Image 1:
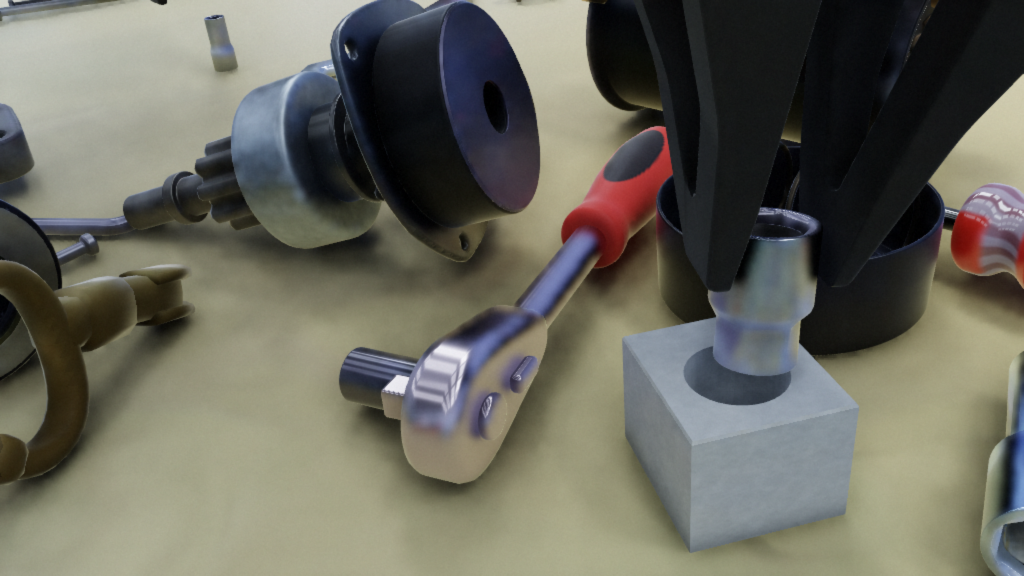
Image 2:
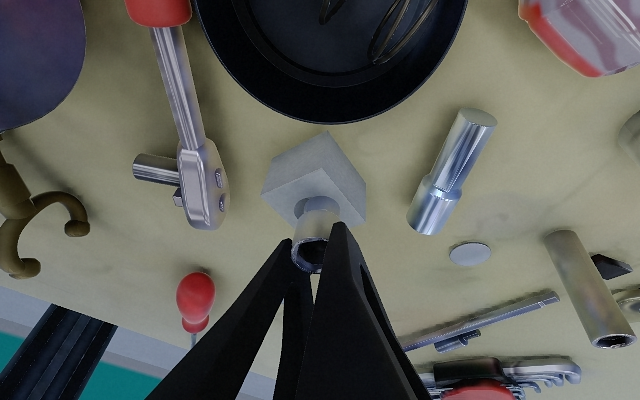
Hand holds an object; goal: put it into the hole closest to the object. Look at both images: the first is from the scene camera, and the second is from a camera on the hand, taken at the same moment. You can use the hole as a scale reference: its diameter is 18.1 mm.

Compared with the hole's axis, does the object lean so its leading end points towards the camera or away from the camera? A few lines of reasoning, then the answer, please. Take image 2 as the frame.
If it were straight, the object would be seen about 48° from end-on
It's seen about 38° from end-on
Its rear end leans 48 - 38 = 10° towards the camera, so its leading end points away from the camera
So: away
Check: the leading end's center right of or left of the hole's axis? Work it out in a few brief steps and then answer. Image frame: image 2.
Leading end at x=322, y=210, hole at x=316, y=212
Gap along the axis ≈ 1.4 mm
Pushed straight in, it lands at x=322, y=207
Its miss has a component of 5.6 px right
Scale that way ≈ 2.53 px/mm
Offset = 5.6 / 2.53 = 2.2 mm
So: right
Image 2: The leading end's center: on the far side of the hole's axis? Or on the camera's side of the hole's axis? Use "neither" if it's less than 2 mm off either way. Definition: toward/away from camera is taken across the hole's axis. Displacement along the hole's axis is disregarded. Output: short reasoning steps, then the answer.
Image 2: leading end at x=322, y=210, hole at x=316, y=212
Image 1: leading end at x=754, y=357, hole at x=736, y=373
Let g be the gap along the axis, d the offset away from image 2's camera, and s the offset to the right in image 2
s ≈ 2.2 mm
In image 2 it looks -1.4 mm out along the axis: 0.75 g + 0.67 d - 0.01 s = -1.4
In image 1 it looks 2.9 mm out along the axis: 0.81 g - 0.57 d - 0.12 s = 2.9
Solving: g = 1.4 mm, d = -3.6 mm
So: camera's side
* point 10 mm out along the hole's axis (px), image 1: x=738, y=324
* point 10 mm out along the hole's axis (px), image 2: x=313, y=232
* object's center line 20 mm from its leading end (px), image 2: x=317, y=246
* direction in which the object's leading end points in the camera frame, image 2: [0.08, -0.59, 0.80]
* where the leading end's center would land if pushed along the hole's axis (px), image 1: x=754, y=364
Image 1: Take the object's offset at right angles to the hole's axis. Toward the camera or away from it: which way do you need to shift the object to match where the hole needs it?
Toward
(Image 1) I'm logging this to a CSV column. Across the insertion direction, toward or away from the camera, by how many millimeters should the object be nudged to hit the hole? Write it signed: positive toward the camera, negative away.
3.1
